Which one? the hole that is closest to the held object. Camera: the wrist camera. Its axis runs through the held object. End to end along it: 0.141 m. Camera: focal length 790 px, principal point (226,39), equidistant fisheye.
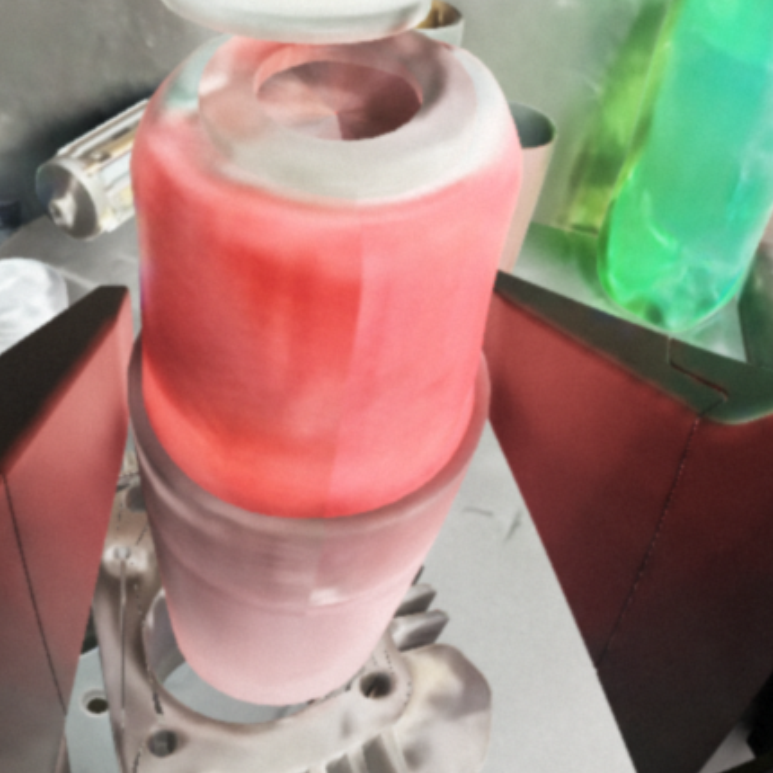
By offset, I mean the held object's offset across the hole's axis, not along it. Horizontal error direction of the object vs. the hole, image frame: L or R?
R

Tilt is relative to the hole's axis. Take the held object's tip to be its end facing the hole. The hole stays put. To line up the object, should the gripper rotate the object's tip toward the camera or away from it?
Rotate the tip 5.8° toward the camera.

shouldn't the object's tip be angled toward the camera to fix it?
yes

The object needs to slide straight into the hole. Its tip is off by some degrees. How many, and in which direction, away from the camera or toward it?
5.8 degrees, away from the camera.
